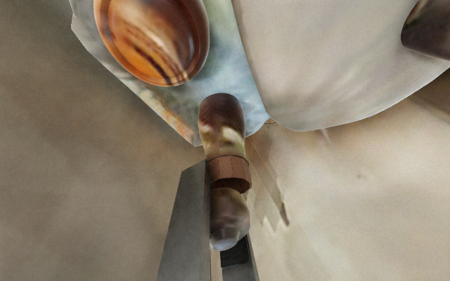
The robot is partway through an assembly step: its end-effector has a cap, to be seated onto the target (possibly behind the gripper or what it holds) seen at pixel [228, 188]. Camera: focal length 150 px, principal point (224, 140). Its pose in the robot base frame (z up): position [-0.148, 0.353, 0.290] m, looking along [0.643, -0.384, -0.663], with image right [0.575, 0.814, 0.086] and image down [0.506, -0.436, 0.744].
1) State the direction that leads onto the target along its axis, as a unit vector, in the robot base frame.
[0.00, 0.00, -1.00]
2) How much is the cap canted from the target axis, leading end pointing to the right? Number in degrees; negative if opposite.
-9
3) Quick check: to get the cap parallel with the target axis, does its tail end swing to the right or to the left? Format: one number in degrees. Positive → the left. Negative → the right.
9
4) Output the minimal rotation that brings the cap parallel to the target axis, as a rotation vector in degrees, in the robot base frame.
[17, 8, 0]
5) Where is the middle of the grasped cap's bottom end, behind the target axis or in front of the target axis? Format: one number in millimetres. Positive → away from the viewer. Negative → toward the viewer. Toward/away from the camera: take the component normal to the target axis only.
7
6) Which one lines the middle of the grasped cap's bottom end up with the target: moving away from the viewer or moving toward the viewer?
Toward
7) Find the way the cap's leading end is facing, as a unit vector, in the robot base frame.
[0.14, -0.29, -0.95]
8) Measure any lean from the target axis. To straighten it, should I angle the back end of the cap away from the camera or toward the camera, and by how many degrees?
Away from the camera, 16 degrees
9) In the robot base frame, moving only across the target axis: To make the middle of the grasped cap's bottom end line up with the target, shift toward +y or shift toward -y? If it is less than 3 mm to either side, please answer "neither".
+y
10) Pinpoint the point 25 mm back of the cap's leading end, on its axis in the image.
(224, 242)
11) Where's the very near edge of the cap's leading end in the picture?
(213, 188)
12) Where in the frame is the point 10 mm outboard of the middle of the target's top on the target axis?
(229, 201)
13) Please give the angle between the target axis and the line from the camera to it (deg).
66 degrees
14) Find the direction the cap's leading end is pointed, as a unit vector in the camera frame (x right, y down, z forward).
[-0.24, -0.51, 0.83]
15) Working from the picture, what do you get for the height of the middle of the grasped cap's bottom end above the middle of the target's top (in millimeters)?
11 mm
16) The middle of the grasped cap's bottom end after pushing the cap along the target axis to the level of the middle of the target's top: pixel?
(216, 192)
